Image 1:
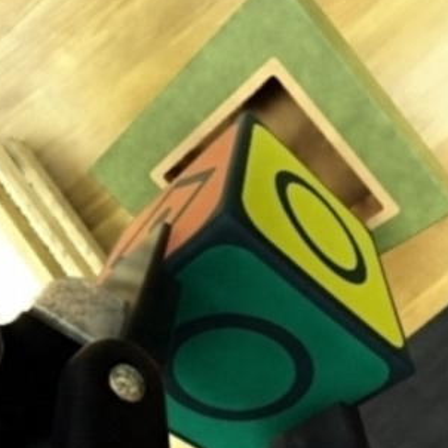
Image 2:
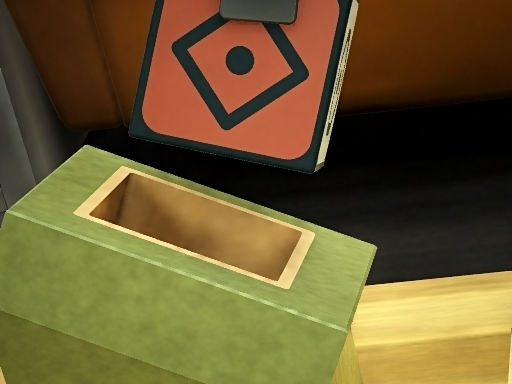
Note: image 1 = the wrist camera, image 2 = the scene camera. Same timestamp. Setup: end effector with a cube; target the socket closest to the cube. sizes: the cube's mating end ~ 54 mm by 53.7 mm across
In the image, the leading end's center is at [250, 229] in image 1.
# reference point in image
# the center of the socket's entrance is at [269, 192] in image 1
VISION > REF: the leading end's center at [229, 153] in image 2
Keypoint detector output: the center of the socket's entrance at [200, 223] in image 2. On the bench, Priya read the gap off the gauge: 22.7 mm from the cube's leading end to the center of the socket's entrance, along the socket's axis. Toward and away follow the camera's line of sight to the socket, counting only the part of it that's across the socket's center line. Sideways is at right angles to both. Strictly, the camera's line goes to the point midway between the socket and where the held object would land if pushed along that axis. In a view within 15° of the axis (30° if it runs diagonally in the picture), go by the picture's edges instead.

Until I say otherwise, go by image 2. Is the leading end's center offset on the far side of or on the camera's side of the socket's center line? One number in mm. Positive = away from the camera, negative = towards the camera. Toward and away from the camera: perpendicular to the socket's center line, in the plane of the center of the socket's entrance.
1.5

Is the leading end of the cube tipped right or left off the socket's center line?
right

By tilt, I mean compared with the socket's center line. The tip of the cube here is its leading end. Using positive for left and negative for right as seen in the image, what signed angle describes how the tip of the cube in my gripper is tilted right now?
-7°

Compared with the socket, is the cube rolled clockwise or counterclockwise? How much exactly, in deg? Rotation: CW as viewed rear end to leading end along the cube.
counterclockwise, 1°

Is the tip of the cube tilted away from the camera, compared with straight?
No

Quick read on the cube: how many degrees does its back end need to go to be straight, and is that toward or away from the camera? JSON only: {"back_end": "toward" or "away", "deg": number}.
{"back_end": "toward", "deg": 12}
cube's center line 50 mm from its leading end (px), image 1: [236, 355]
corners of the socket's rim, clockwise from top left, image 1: [161, 176], [273, 73], [385, 208], [265, 285]
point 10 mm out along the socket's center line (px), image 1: [261, 204]
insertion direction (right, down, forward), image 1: [0.21, -0.45, 0.87]
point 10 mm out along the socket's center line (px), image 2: [210, 192]
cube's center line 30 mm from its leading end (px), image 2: [249, 52]
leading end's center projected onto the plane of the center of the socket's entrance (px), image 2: [206, 224]
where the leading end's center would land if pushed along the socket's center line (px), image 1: [268, 198]
